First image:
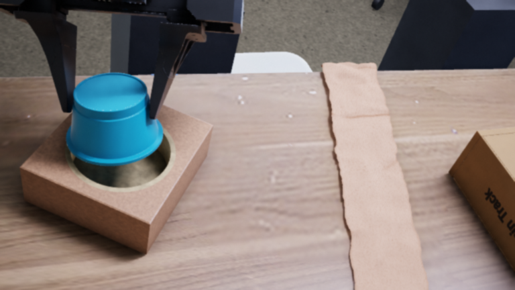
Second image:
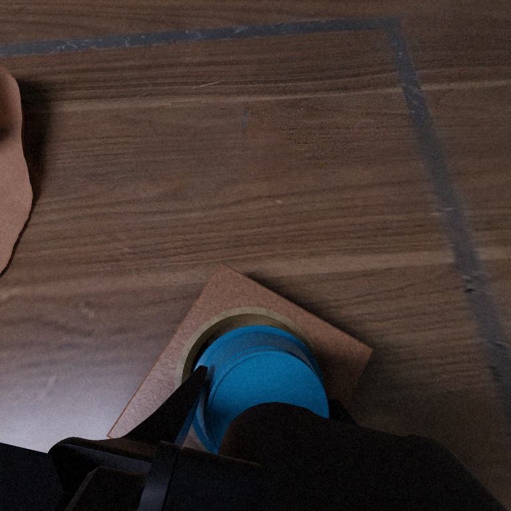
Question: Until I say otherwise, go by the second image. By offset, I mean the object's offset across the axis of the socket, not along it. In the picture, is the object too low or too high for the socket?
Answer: It's too low in the picture.

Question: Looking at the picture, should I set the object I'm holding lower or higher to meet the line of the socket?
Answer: higher

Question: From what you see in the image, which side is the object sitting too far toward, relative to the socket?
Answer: The right

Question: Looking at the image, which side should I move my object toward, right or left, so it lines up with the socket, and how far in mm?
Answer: Left, 4.9 mm

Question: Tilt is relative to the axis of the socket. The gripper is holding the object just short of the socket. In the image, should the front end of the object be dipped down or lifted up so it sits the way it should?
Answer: down

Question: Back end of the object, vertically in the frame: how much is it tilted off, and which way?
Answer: 10°, down

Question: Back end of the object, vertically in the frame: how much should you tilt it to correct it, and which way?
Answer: 10°, up

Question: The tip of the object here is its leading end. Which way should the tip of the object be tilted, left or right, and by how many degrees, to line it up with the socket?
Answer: Right, 6 degrees

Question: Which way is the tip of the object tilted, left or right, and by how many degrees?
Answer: Left, 6 degrees

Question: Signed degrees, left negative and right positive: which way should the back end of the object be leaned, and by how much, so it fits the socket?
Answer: -6°
